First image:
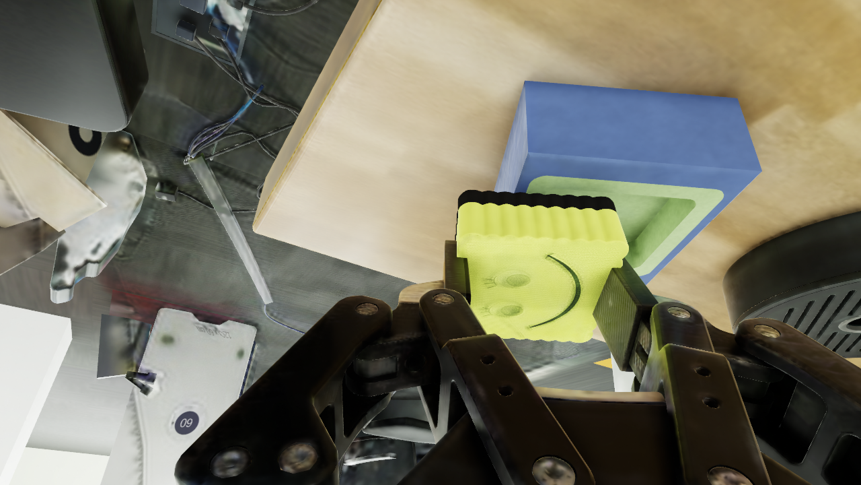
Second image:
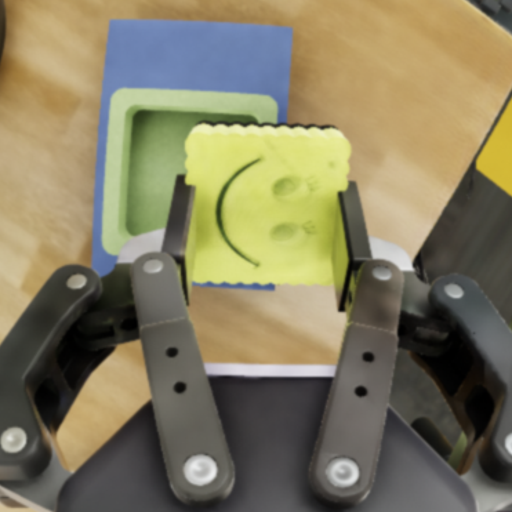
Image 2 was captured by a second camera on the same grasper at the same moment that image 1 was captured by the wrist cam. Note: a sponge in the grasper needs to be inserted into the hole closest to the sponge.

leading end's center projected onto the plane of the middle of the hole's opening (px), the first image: x=524, y=220
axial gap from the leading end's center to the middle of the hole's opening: 11.6 mm
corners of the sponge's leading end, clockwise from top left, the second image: x=192, y=120, x=341, y=124, x=330, y=260, x=193, y=256
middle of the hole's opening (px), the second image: x=187, y=175
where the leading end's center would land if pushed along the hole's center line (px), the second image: x=263, y=192
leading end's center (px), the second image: x=264, y=193
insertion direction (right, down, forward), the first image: [0.06, -0.87, 0.50]
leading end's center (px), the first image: x=525, y=248
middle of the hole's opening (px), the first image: x=597, y=233
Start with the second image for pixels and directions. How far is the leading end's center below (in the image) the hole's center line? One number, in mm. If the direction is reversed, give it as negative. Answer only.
6.6
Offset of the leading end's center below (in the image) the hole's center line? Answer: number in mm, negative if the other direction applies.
6.6
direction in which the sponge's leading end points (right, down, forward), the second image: [-0.03, -0.37, 0.93]
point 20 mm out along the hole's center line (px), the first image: x=603, y=281
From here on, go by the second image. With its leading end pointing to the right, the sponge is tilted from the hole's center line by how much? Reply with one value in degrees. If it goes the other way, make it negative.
1
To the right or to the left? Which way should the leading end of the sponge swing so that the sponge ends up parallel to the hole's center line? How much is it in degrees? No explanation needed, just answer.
1° left
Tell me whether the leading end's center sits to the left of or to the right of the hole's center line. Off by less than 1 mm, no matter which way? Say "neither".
right
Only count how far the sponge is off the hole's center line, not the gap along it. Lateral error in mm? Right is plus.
28.5 mm
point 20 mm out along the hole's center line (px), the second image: x=180, y=174
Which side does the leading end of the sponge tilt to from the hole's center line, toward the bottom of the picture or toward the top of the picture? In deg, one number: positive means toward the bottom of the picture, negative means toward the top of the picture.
-17
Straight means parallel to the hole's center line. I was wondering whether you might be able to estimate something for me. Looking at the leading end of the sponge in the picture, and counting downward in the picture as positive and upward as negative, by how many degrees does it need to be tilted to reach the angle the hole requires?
+17°
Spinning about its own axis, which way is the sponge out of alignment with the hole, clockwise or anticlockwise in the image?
It's out anticlockwise.
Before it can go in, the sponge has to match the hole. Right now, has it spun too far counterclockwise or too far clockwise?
counterclockwise
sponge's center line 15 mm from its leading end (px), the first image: x=529, y=279
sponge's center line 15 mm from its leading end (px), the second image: x=265, y=206
